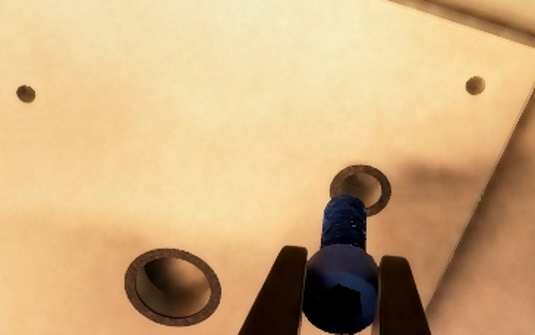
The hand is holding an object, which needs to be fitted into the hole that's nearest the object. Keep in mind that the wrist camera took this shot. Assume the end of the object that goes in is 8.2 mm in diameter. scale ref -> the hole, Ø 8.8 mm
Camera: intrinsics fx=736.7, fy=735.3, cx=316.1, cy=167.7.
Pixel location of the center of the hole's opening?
[360, 191]
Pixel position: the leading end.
[345, 213]
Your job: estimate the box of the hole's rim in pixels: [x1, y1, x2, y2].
[338, 173, 381, 210]
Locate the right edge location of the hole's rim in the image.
[381, 192]
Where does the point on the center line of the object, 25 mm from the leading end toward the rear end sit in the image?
[341, 294]
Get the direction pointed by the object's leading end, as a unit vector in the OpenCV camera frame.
[0.06, -0.47, 0.88]
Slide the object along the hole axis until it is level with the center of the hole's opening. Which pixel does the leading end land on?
[346, 183]
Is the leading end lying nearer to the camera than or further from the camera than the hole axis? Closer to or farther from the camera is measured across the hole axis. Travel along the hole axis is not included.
nearer
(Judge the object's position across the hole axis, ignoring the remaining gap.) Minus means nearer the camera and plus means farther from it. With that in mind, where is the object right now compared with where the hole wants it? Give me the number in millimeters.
-2.0 mm
